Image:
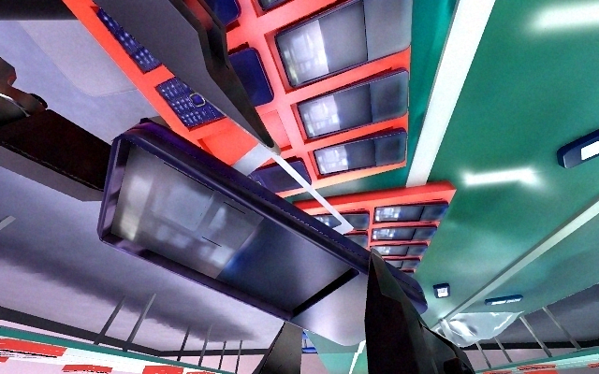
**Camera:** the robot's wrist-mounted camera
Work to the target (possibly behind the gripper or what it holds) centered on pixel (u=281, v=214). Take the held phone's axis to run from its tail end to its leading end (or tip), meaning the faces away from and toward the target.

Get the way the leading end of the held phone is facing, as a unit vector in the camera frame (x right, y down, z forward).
[0.06, -0.50, 0.87]
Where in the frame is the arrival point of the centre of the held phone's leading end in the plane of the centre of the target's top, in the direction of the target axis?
(280, 215)
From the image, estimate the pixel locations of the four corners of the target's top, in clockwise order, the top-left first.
(191, 198), (263, 138), (355, 228), (290, 255)
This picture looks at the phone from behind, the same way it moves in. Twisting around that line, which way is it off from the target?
Counterclockwise.
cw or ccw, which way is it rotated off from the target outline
ccw
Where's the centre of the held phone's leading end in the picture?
(277, 251)
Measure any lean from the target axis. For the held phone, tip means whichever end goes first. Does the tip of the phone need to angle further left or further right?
Further left
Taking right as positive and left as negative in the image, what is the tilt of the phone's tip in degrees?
5°
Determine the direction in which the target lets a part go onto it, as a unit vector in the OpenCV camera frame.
[-0.01, -0.67, 0.74]
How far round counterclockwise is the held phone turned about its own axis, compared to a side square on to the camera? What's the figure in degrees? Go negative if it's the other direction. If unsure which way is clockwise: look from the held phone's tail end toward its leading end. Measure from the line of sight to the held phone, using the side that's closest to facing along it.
-24
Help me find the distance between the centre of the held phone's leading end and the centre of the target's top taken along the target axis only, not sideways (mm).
21.1 mm
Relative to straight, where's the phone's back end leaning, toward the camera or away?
It's leaning toward the camera.
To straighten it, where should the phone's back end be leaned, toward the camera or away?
It should be leaned away from the camera.
